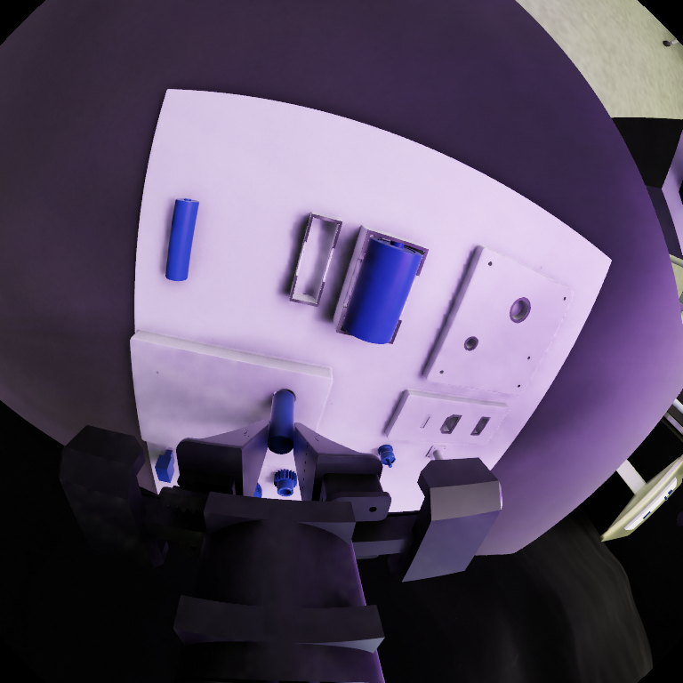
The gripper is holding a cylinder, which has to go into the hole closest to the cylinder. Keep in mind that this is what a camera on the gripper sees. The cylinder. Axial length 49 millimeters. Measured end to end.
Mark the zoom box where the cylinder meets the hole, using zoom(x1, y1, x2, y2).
zoom(230, 370, 330, 470)
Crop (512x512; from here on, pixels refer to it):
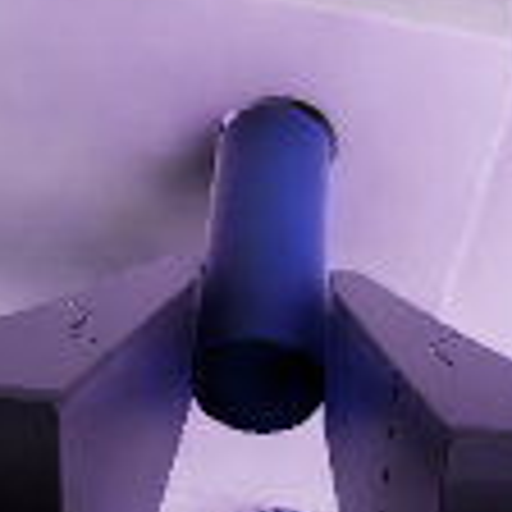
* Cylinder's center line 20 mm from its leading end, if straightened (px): (269, 244)
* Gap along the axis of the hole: 1.7 mm
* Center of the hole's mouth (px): (277, 144)
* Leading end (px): (274, 149)
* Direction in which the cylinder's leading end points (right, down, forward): [-0.12, -0.41, 0.90]
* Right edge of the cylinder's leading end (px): (330, 153)
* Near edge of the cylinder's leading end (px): (276, 102)
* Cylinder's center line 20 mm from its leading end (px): (267, 236)
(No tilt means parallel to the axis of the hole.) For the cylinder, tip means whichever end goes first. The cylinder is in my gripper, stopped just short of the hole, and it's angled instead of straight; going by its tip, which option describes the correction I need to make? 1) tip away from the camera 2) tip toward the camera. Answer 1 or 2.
2
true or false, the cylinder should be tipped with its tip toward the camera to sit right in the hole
true
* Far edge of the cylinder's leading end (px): (271, 194)
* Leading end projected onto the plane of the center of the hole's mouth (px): (274, 141)
